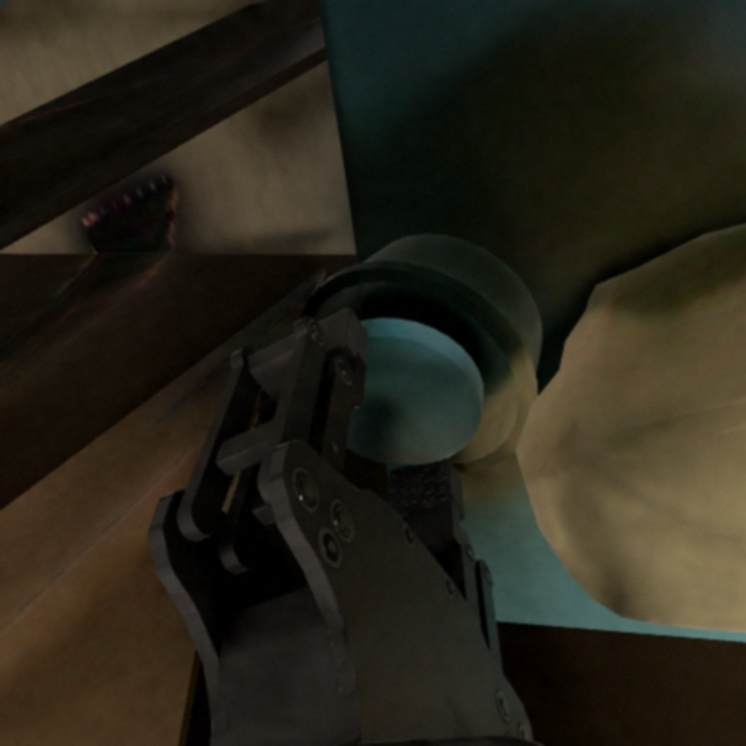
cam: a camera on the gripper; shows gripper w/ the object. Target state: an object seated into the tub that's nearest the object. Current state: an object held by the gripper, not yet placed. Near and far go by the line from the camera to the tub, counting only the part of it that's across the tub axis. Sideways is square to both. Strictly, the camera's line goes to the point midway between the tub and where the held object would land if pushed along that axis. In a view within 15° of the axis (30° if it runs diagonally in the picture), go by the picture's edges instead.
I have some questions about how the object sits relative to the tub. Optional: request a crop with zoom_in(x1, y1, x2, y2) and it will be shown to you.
zoom_in(220, 190, 660, 630)
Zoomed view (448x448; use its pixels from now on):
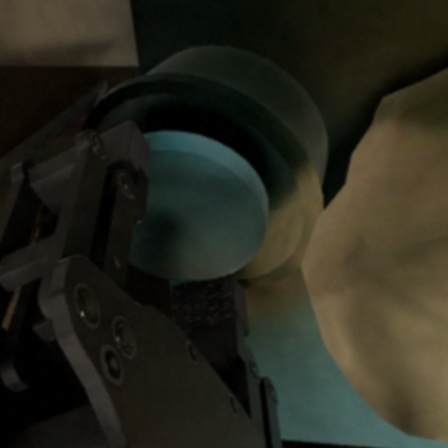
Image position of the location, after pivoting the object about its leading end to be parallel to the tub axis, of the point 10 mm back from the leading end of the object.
(166, 220)
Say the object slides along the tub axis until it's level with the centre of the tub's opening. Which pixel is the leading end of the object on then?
(202, 166)
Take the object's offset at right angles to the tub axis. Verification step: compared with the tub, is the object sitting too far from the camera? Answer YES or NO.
NO
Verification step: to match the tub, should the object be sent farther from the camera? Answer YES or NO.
YES
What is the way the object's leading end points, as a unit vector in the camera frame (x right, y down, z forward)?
[0.20, -0.65, 0.73]
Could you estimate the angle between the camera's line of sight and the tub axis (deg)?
46°
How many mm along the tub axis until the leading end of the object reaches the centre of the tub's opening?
13.0 mm
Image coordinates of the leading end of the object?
(182, 195)
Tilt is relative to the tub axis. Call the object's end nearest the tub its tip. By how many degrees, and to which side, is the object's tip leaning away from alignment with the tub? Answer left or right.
13 degrees, left
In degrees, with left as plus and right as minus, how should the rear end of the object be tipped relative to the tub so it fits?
+13°
